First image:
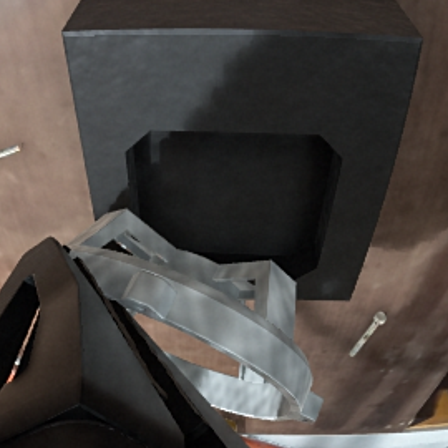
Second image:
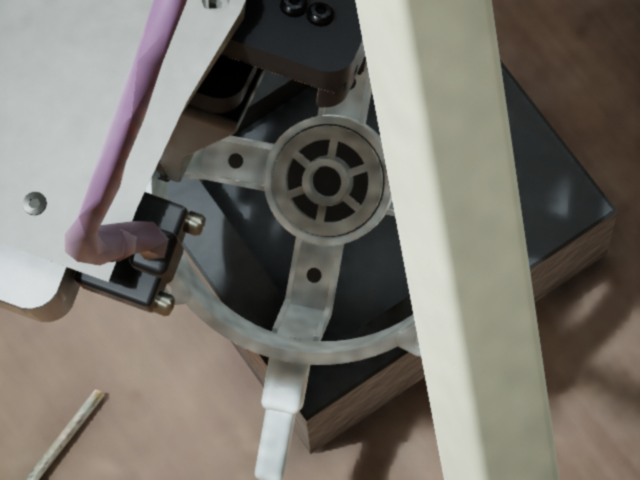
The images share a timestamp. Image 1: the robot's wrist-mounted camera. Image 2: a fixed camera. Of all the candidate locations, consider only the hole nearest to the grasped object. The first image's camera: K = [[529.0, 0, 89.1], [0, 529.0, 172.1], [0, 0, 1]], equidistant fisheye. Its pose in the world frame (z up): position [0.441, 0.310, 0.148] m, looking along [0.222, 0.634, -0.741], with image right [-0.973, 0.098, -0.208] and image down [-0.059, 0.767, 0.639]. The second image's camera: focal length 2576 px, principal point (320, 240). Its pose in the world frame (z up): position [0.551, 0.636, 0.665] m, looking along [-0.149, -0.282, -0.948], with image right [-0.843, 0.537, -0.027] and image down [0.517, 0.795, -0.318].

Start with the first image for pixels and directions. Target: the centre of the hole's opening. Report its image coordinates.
(231, 215)
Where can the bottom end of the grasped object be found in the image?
(198, 277)
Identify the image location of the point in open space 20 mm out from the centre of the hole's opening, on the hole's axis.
(229, 260)
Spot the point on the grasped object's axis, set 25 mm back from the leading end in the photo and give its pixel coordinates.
(164, 348)
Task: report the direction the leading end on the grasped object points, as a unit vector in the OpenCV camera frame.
[0.48, -0.77, 0.43]
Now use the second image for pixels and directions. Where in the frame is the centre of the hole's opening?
(356, 181)
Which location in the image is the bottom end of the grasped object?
(332, 178)
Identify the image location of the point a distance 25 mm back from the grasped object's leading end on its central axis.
(317, 185)
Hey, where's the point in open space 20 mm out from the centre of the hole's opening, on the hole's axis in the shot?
(355, 155)
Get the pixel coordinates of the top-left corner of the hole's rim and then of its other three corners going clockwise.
(179, 152), (387, 17), (535, 210), (323, 352)
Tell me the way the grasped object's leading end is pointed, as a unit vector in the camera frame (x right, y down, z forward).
[0.15, -0.10, 0.98]
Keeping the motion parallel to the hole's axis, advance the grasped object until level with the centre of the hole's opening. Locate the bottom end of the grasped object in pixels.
(334, 210)
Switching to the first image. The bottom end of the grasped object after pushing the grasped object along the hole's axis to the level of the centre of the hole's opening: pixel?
(203, 221)
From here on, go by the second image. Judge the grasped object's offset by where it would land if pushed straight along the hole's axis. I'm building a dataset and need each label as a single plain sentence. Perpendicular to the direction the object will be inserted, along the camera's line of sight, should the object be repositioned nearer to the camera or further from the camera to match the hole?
It should be repositioned further from the camera.
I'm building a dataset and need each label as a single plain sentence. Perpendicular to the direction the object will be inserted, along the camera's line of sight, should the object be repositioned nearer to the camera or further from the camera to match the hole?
It should be repositioned further from the camera.
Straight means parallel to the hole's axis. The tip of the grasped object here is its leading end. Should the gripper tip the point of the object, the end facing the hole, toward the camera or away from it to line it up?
Toward the camera
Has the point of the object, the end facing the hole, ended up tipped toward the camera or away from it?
Away from it
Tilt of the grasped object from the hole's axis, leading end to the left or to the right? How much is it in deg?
Right, 8 degrees
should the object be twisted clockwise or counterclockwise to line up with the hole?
counterclockwise
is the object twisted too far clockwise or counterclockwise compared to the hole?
clockwise
